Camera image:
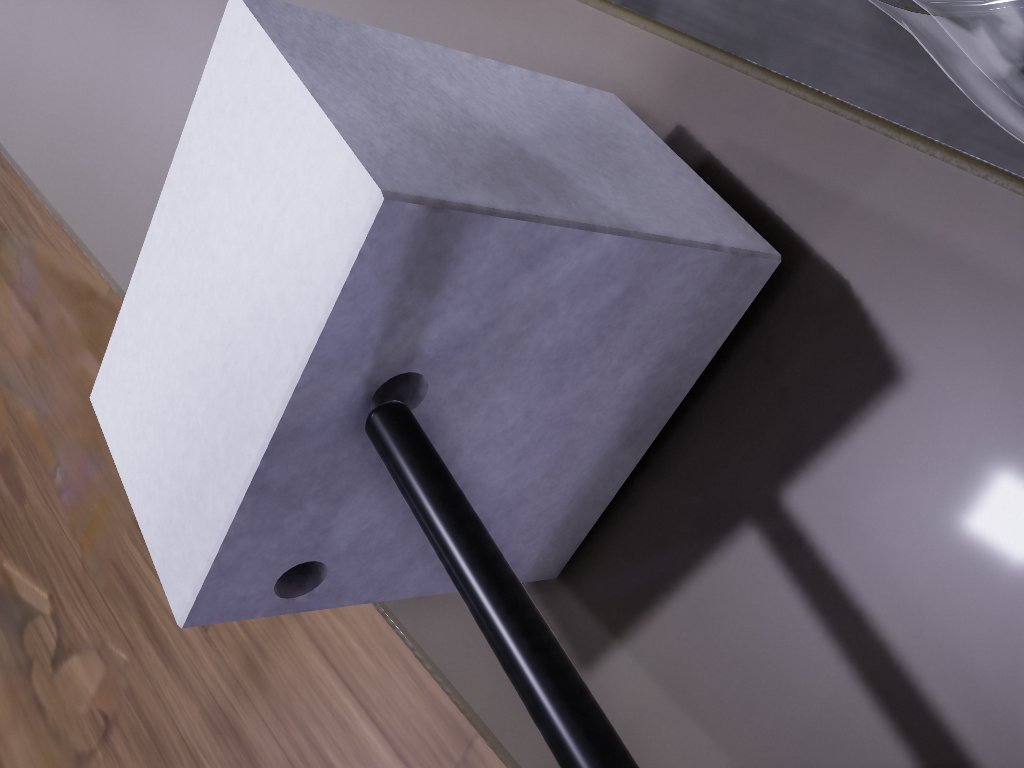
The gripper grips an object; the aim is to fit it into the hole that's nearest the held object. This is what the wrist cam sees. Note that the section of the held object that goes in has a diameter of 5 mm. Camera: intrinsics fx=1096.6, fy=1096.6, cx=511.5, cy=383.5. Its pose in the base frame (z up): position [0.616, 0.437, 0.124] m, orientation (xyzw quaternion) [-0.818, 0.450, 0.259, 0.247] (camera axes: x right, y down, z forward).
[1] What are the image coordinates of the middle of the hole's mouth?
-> (399, 396)
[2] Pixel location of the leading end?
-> (382, 412)
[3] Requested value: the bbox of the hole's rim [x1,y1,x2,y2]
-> [370, 372, 428, 419]
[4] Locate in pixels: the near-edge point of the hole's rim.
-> (389, 378)
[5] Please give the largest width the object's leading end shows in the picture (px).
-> 50 px
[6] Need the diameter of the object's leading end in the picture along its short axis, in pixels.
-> 25 px
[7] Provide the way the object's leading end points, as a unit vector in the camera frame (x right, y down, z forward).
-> [-0.51, -0.72, 0.47]
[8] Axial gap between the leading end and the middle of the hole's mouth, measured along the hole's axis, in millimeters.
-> 1 mm
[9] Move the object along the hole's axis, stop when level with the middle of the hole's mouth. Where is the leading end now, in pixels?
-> (377, 404)
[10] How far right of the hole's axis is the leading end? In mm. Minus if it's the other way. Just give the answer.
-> -2
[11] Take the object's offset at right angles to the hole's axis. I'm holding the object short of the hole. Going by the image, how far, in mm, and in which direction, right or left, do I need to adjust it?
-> 2 mm, right
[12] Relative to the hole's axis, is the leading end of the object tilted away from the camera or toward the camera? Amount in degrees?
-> toward, 7 deg
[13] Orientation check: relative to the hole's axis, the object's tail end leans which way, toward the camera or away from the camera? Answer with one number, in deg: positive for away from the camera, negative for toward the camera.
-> 7
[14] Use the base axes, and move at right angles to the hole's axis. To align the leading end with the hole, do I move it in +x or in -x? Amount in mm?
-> +x, 1 mm
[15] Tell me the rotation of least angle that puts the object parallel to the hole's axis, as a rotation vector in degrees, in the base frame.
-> [-6, 1, 4]
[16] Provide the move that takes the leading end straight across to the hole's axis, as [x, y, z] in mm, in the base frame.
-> [1.4, -0.3, -1.7]
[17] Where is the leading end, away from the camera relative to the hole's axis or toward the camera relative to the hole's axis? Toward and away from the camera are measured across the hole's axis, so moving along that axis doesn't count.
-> toward
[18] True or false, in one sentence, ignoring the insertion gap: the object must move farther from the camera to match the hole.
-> True, it must move farther from the camera.
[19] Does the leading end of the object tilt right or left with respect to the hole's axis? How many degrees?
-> 0 deg
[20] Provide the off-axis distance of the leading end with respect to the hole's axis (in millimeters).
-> 2 mm
